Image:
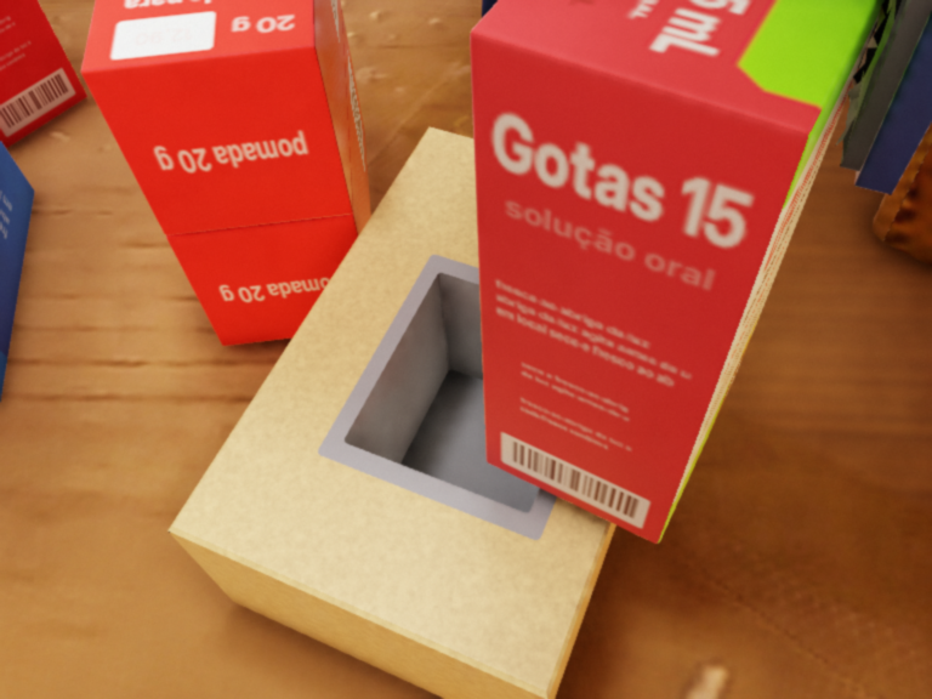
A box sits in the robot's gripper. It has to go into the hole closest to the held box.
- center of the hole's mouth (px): [479, 381]
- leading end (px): [614, 417]
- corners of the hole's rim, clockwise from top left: [438, 271], [607, 325], [528, 514], [342, 441]
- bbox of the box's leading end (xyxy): [484, 311, 736, 546]
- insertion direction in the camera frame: [0.04, 0.54, 0.84]
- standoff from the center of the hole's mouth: 2.4 mm
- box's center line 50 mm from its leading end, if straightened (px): [653, 241]
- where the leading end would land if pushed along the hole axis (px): [612, 423]
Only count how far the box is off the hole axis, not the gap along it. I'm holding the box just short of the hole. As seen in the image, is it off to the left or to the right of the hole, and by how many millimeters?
To the right, 25.9 mm
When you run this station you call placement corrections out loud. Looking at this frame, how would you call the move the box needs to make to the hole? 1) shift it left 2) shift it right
1
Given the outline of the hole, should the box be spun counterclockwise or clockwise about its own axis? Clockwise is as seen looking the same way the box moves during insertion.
counterclockwise
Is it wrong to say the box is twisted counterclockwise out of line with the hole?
Yes
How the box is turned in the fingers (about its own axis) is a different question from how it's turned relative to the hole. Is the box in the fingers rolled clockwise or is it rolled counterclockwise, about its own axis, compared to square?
clockwise
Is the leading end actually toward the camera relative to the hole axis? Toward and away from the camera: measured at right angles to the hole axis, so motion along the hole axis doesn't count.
yes
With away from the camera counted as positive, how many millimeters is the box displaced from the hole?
-6.9 mm
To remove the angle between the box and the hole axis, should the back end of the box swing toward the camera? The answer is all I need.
yes
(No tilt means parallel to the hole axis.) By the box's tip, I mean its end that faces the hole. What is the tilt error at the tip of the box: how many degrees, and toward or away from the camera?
3° toward the camera
